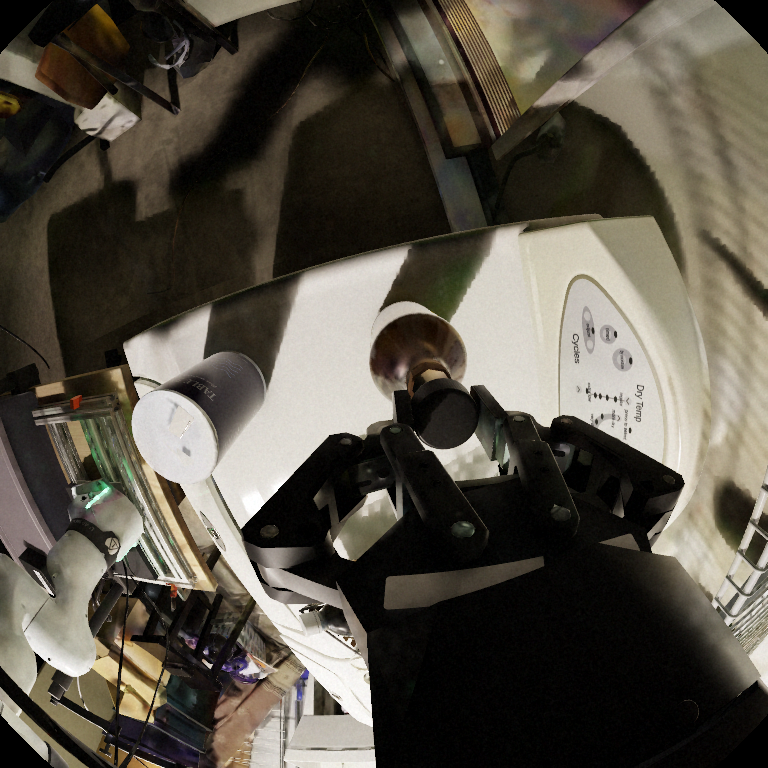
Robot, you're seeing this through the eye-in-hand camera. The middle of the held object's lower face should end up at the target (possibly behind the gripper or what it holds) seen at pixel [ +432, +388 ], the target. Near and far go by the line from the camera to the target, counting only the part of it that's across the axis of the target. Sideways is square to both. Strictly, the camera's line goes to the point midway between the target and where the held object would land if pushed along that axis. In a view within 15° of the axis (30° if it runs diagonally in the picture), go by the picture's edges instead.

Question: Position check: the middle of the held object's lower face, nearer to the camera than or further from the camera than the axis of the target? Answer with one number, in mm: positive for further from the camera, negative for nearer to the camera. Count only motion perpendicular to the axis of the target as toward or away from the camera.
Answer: 2.5

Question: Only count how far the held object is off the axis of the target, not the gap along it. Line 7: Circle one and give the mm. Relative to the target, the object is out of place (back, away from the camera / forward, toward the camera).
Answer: Back, away from the camera, 2.5 mm

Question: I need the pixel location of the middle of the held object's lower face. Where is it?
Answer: (441, 408)

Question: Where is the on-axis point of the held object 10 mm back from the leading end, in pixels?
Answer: (445, 416)

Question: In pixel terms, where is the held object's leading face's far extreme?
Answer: (452, 433)

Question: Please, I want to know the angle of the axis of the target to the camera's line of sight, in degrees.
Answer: 21

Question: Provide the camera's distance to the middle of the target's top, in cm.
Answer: 19.0 cm

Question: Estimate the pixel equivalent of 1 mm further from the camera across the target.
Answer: 1.7

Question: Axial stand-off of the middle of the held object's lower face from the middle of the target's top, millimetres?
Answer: 22.5 mm

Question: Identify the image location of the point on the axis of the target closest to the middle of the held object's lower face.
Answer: (439, 403)

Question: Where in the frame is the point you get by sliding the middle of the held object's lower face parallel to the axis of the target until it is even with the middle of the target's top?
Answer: (433, 392)
